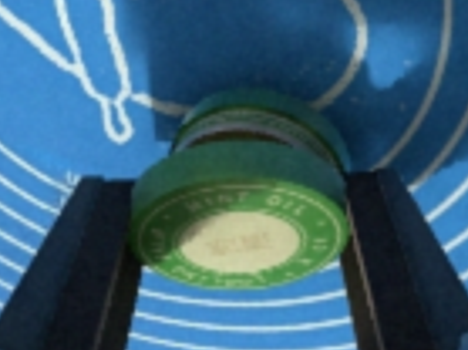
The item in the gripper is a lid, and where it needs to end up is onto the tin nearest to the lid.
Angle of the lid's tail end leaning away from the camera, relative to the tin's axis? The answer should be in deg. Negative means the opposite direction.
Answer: 13

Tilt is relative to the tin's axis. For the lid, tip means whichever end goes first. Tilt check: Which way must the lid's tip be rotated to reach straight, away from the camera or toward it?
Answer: The tip must be rotated 13° away from the camera.

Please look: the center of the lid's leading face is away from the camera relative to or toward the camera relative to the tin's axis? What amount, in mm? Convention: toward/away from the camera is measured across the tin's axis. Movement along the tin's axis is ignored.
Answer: Toward, 8.1 mm

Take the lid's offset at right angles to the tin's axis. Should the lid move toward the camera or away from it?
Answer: away

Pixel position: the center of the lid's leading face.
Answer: (239, 204)

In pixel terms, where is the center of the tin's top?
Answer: (250, 198)

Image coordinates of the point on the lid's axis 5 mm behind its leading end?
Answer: (239, 226)

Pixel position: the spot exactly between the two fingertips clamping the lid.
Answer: (241, 217)

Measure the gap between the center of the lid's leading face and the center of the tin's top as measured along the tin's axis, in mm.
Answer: 11.0 mm

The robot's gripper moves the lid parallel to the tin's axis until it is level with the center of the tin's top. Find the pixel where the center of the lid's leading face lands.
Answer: (251, 170)
